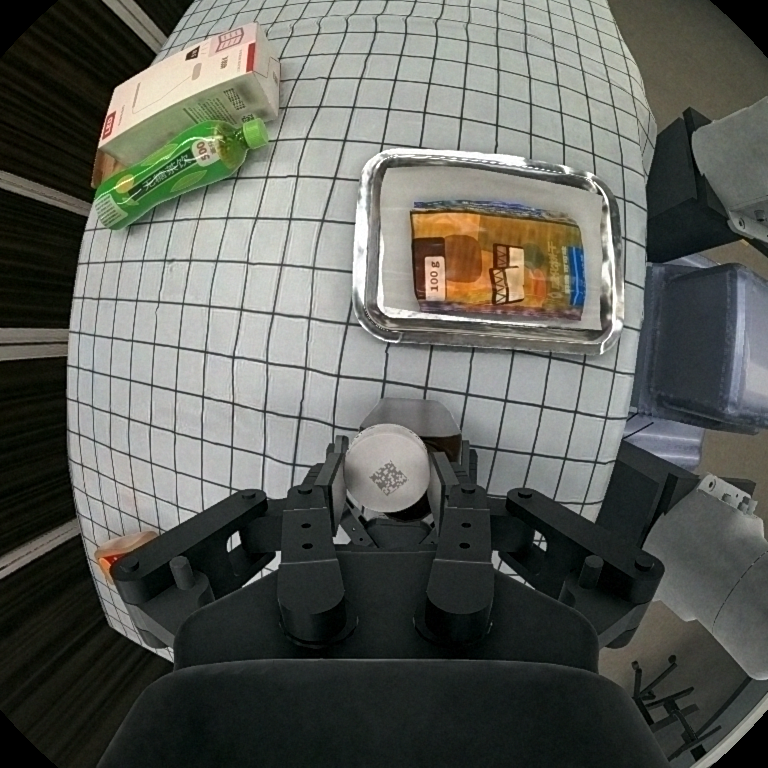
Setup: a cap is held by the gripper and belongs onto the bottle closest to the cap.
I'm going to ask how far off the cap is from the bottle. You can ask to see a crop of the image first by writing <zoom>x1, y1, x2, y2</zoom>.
<zoom>280, 350, 510, 580</zoom>
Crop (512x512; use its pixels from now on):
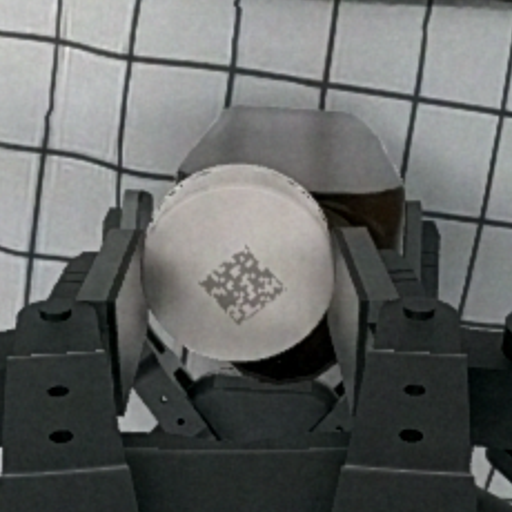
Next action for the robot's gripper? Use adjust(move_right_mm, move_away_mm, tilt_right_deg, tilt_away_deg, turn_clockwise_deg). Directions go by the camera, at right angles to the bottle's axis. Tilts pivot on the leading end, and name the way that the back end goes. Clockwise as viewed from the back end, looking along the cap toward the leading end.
adjust(10.9, 16.5, -3, -1, 0)
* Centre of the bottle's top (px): (283, 320)
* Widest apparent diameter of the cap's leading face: 187 px
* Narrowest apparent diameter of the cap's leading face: 173 px
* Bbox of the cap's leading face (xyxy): [145, 163, 331, 337]
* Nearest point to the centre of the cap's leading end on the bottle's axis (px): (283, 330)
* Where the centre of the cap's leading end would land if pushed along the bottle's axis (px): (240, 246)
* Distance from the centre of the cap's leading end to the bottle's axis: 19.8 mm
